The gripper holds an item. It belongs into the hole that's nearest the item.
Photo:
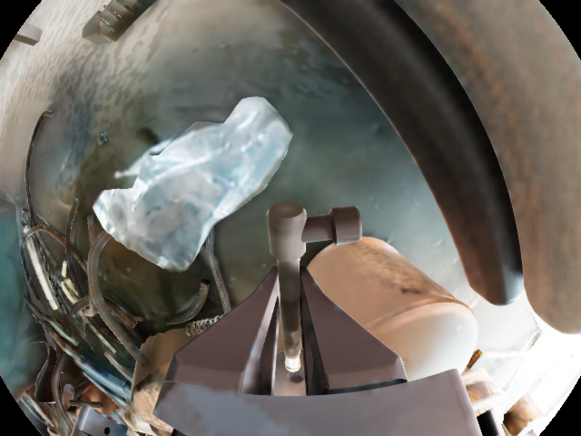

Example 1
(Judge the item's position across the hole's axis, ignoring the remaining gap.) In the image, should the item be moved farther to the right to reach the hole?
Yes

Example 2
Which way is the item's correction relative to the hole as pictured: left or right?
Right

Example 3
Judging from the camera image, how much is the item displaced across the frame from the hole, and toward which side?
3.0 mm toward the left
